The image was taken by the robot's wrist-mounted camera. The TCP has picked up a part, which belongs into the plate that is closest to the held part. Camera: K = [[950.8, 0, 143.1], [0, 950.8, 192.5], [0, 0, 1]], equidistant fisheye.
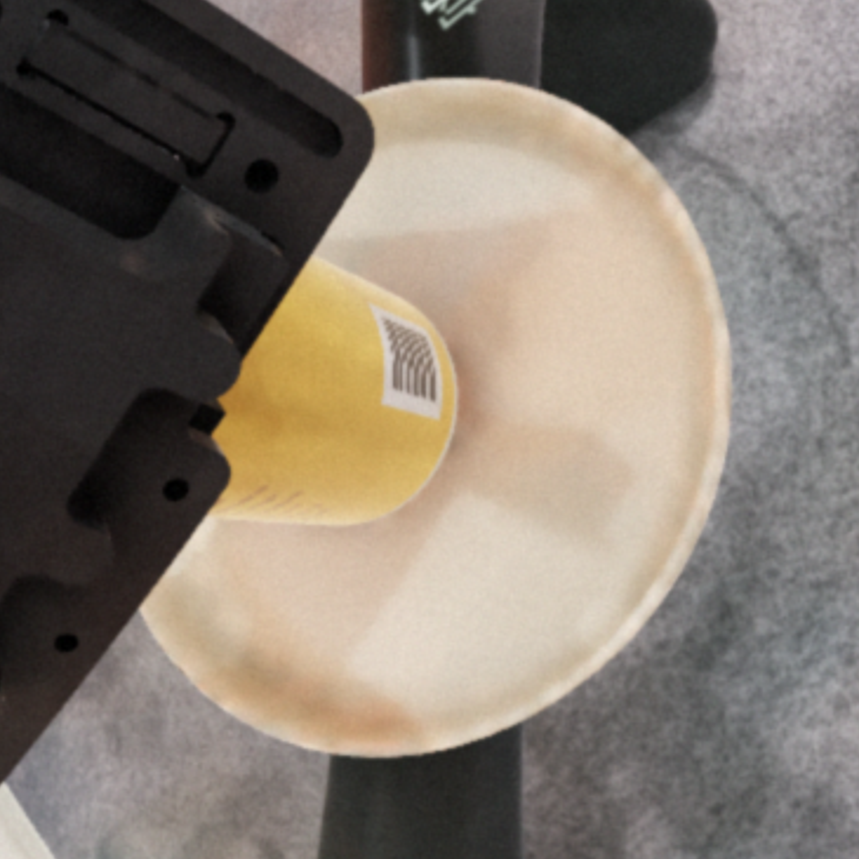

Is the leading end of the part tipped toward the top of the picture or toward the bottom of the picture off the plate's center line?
Up
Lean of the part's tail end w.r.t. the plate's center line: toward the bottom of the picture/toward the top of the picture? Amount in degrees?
Down, 2°
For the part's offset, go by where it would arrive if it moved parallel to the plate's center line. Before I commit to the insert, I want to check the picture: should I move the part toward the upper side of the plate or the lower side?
Move it toward the upper side in the picture.
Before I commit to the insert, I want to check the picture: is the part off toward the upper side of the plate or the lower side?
It's off toward the lower side in the picture.
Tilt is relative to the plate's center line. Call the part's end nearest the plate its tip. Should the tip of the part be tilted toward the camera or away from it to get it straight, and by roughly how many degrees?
Toward the camera, 5°
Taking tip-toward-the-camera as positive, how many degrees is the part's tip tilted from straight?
-5 degrees
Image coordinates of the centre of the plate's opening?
x=360, y=400
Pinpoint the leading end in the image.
x=348, y=406
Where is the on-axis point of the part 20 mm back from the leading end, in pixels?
x=310, y=396
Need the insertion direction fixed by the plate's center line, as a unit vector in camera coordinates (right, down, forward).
[0.70, 0.35, 0.62]
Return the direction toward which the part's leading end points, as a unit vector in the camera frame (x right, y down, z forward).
[0.66, 0.31, 0.69]
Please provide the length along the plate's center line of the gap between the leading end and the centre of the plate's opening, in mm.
4.5 mm
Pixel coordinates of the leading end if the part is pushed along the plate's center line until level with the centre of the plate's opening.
x=357, y=409
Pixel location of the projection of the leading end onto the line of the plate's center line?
x=351, y=397
